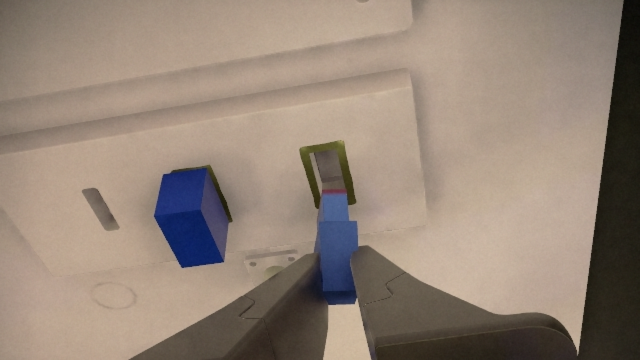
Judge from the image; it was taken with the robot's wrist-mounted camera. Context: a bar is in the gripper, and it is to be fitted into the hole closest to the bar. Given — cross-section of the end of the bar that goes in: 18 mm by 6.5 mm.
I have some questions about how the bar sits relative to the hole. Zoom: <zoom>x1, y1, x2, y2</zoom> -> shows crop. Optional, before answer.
<zoom>220, 70, 490, 340</zoom>
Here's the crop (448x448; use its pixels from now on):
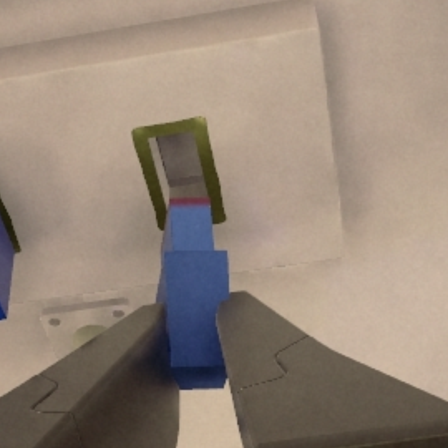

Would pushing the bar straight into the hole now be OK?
Not yet. Swing the bar's tail end 3° left and 16° toward the camera, pivoting on its leading end. Twist it 15° counterclockwise, as seen from its tail end. Move the bar 5.8 mm toward the camera. Then guide it straight in.

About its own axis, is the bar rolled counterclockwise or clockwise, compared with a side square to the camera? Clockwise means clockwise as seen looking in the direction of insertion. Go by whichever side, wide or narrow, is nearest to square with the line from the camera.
Clockwise

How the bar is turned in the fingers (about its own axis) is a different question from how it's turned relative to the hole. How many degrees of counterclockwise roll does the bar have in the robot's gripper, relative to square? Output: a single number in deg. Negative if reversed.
-16
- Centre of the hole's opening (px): (180, 178)
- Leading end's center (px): (183, 225)
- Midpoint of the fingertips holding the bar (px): (205, 316)
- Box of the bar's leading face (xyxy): [159, 197, 209, 251]
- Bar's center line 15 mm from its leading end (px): (191, 310)
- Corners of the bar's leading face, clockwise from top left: (169, 198), (209, 197), (196, 250), (159, 251)
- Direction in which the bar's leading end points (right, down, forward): [-0.07, -0.86, 0.51]
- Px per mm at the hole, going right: 6.2
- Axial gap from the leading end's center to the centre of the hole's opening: 5.0 mm
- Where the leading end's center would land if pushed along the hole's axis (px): (182, 204)
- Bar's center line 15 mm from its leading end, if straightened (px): (186, 296)
